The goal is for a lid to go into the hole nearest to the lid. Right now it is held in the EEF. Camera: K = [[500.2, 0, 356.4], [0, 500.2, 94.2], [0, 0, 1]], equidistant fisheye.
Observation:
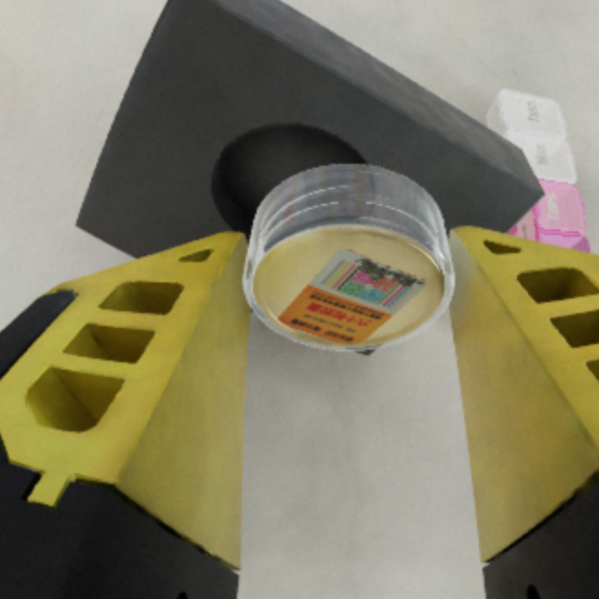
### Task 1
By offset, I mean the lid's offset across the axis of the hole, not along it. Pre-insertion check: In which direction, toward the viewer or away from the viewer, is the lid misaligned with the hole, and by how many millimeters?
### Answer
Toward the viewer, 4.5 mm
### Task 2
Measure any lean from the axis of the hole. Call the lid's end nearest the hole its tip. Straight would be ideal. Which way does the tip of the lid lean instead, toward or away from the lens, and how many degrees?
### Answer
Toward the lens, 2°
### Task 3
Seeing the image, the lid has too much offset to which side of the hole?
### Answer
The right
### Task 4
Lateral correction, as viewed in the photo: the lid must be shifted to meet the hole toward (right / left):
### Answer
Left
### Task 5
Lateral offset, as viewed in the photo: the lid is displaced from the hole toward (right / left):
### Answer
Right
